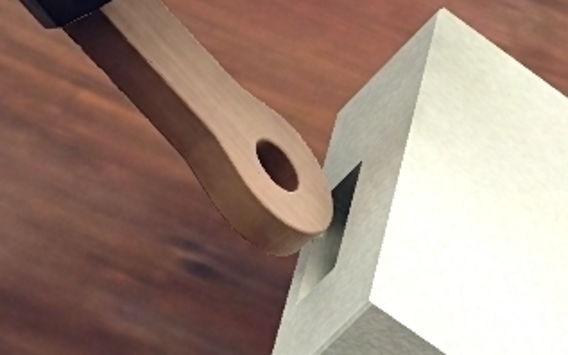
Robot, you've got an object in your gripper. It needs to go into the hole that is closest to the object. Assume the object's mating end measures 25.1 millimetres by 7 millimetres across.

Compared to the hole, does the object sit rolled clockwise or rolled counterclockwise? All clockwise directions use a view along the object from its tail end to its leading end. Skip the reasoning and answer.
Counterclockwise

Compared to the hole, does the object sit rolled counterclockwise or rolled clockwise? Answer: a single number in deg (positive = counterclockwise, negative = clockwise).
5.2

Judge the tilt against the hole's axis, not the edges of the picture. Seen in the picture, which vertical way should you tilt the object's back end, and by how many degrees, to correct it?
Down, 11.8°

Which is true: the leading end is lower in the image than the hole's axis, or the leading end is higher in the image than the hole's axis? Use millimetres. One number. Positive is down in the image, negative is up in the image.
1.5

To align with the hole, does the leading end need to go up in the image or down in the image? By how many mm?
1.5 mm up
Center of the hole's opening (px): (329, 231)
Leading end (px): (315, 233)
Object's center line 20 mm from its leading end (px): (229, 141)
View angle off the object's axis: 75.7°
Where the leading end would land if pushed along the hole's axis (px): (323, 238)
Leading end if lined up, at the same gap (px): (322, 226)
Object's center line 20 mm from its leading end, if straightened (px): (212, 161)
